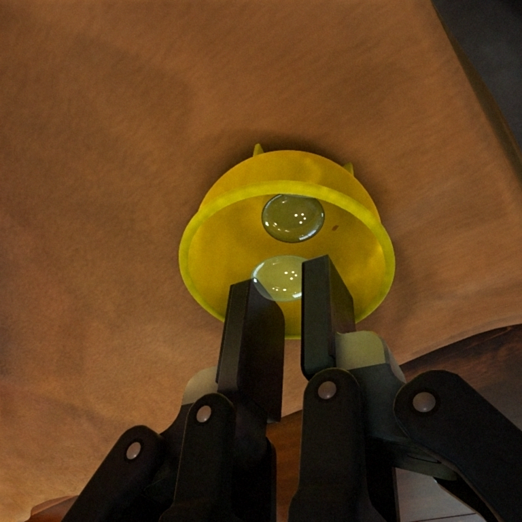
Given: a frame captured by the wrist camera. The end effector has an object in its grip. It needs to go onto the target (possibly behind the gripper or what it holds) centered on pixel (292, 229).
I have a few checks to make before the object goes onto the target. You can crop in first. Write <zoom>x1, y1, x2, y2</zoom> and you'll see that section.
<zoom>210, 160, 340, 290</zoom>
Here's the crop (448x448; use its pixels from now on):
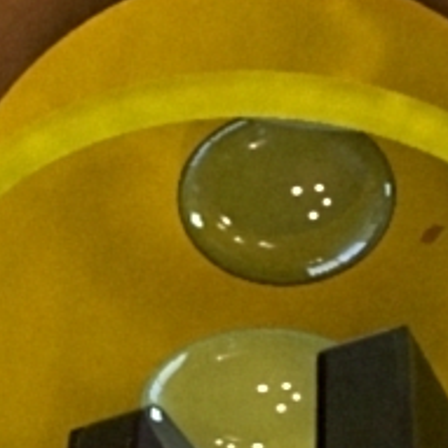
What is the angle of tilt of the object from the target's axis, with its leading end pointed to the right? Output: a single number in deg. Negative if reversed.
-5
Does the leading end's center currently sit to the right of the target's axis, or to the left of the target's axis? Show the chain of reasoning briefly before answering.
Leading end at (258, 381), target at (283, 238)
Gap along the axis ≈ 14.5 mm
Pushed straight on, it lands at (266, 272)
Its miss has a component of 14.5 px to the left
Scale that way ≈ 10.86 px/mm
Offset = 14.5 / 10.86 = 1.3 mm
Final answer: left
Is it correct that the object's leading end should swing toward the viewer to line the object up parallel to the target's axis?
no
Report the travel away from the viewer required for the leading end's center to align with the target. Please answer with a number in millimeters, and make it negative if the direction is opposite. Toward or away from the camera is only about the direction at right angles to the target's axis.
-4.3
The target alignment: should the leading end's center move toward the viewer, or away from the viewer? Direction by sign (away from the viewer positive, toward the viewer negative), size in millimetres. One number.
-4.3
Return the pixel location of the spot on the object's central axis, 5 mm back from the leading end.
(260, 430)
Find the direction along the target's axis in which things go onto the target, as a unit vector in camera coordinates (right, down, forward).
[0.09, -0.69, 0.72]
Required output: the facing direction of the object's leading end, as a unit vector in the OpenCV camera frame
[-0.01, -0.82, 0.58]
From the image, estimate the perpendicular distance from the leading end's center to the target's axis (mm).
4.5 mm
